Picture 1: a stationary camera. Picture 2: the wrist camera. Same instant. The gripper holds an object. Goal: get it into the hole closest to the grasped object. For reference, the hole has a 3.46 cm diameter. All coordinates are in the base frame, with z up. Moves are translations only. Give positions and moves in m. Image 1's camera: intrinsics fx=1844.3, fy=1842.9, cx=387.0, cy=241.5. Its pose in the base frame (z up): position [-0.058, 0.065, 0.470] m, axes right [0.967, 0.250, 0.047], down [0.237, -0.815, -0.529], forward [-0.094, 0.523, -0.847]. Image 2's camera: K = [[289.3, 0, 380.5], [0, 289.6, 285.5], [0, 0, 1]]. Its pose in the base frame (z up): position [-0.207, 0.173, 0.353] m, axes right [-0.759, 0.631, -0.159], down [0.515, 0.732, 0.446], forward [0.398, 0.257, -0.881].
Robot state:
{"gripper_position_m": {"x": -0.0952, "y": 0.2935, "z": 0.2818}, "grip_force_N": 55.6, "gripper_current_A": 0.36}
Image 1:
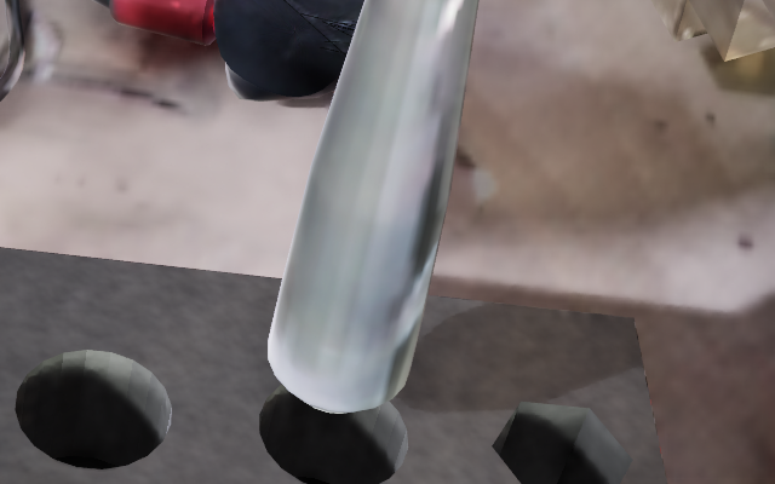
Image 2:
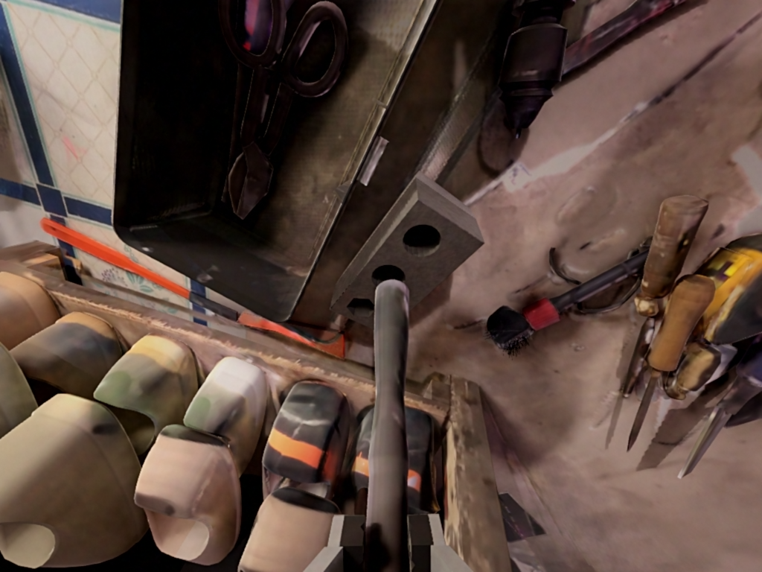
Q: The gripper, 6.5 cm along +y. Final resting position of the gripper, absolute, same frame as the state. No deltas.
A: {"x": -0.0952, "y": 0.3585, "z": 0.2818}
